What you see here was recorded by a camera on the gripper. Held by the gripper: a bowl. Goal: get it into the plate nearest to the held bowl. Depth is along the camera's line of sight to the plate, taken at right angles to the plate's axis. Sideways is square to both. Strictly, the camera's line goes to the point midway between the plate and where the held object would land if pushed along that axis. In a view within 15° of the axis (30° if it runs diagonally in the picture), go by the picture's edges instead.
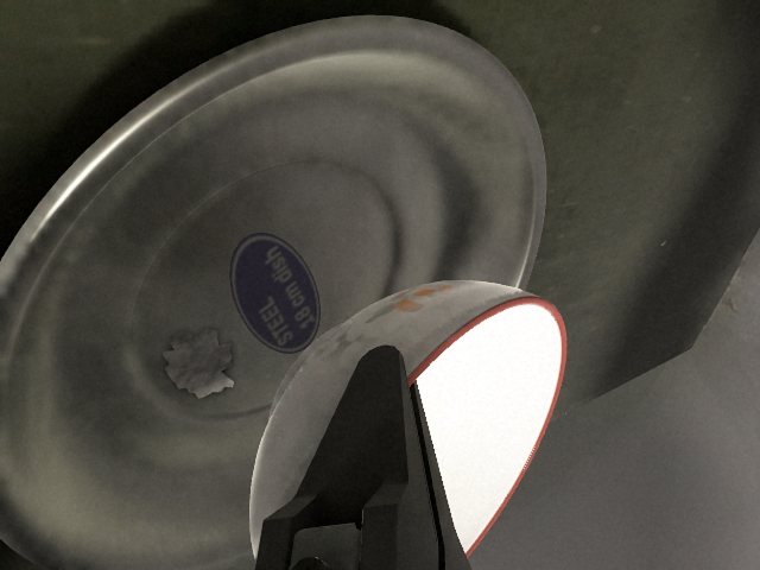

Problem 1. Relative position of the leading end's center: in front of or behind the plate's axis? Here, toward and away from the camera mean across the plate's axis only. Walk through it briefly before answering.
Leading end at (332, 391), plate at (326, 348)
Gap along the axis ≈ 9.6 mm
Pushed straight in, it lands at (311, 367)
Its miss has a component of 3.4 px away from the viewer
Scale that way ≈ 2.33 px/mm
Offset = 3.4 / 2.33 = 1.5 mm
Answer: behind
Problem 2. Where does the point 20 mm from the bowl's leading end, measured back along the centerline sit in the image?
(391, 435)
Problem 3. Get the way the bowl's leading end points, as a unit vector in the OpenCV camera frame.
[-0.71, -0.42, 0.56]
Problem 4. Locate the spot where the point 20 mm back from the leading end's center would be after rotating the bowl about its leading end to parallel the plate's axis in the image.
(381, 445)
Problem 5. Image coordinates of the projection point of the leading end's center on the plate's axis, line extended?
(348, 371)
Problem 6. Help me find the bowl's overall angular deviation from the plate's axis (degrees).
9 deg
